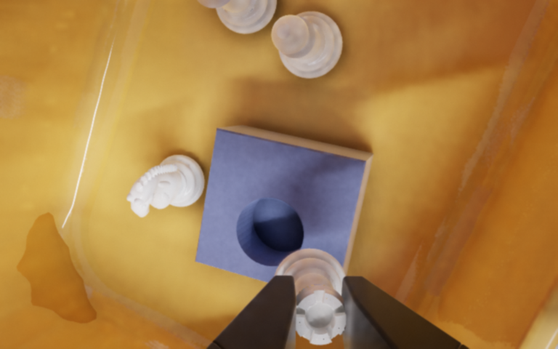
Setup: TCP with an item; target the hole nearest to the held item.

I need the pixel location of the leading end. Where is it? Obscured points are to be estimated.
(309, 283)
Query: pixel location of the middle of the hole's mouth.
(269, 232)
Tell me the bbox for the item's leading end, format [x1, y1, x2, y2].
[273, 247, 345, 319]
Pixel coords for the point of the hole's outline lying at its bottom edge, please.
(269, 266)
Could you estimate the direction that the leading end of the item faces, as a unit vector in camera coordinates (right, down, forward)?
[-0.02, -0.03, 1.00]
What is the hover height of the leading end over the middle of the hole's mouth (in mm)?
21 mm
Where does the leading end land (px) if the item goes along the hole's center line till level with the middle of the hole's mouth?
(324, 259)
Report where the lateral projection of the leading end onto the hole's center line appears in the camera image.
(246, 251)
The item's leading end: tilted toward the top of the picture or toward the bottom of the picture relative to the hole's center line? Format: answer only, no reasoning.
down
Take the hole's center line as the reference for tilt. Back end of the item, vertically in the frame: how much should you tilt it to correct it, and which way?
6°, down
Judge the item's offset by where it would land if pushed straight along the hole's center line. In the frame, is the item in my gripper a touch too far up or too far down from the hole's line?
down
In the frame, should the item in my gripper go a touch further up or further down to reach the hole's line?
up
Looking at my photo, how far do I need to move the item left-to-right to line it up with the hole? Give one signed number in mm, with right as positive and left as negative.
-17 mm
